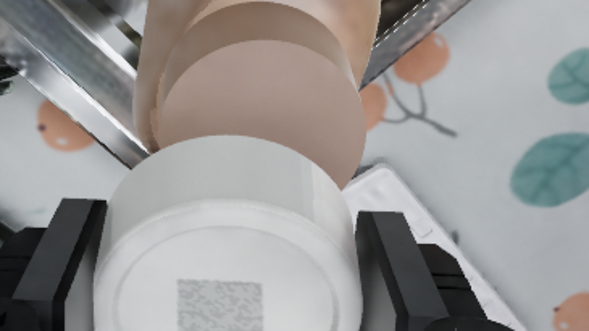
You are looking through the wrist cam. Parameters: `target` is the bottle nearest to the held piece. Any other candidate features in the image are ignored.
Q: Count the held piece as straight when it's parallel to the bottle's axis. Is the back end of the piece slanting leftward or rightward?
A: It slants leftward.

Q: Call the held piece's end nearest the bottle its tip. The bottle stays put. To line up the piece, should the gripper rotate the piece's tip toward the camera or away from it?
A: Rotate the tip 3.5° away from the camera.

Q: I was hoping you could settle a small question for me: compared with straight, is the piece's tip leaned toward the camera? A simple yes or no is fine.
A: Yes

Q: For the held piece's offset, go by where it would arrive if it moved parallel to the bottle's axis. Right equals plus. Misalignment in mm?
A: -7 mm

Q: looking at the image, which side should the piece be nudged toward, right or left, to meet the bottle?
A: right

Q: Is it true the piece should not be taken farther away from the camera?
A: Yes

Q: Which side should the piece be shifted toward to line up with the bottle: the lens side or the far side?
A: the lens side
